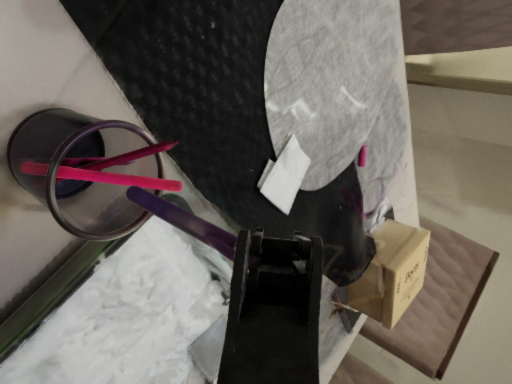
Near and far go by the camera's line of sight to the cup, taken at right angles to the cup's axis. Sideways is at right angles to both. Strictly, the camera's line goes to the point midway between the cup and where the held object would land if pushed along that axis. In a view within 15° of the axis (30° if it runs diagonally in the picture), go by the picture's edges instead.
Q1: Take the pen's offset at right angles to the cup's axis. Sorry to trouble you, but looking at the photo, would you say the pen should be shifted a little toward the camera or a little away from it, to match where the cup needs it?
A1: away

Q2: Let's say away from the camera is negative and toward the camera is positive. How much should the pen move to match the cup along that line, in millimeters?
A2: -8 mm
